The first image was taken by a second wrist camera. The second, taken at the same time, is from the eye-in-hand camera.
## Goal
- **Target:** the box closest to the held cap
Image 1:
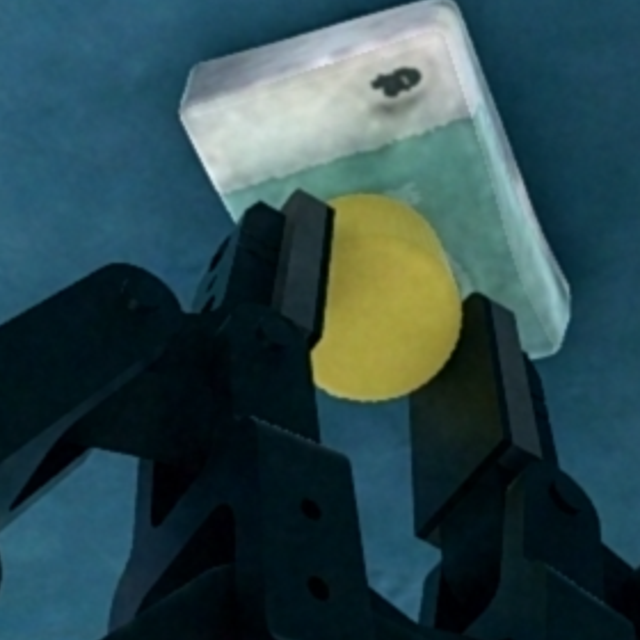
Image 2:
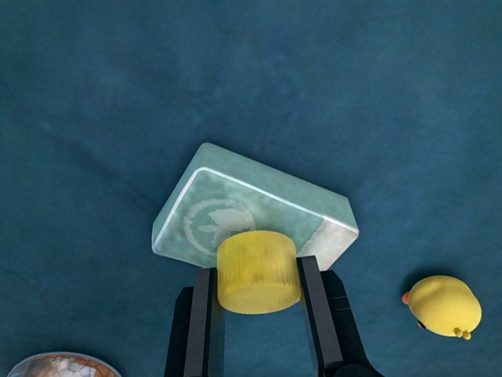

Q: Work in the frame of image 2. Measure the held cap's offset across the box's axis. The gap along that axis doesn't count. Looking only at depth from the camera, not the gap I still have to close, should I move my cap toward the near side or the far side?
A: Toward the far side.
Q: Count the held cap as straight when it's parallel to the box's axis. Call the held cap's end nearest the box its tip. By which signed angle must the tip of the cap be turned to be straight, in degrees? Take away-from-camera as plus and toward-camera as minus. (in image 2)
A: +18°
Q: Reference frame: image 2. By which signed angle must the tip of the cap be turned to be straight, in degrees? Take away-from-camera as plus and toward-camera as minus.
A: +18°
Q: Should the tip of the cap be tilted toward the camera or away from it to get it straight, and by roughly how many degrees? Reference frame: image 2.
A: Away from the camera, 18°
